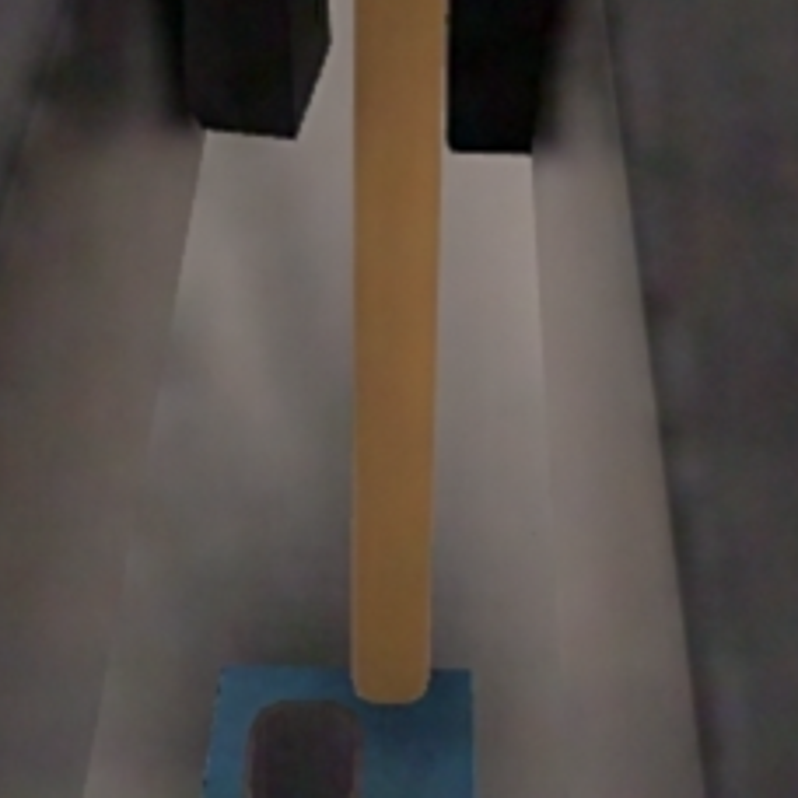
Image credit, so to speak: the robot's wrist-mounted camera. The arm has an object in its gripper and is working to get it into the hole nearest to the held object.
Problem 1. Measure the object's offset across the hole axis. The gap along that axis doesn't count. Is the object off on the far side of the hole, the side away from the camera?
Yes

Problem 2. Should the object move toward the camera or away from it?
toward

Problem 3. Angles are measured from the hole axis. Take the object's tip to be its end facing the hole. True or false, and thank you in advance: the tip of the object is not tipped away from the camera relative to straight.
False

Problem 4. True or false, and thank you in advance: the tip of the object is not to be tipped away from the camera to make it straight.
True

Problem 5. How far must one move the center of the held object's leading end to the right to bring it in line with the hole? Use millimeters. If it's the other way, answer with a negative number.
-7.8

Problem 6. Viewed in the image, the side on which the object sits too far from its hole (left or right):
Right
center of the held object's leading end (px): (390,665)
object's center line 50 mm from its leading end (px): (396,233)
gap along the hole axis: 3.5 mm
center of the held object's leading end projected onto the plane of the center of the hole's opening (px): (390,698)
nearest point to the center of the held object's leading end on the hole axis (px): (303,726)
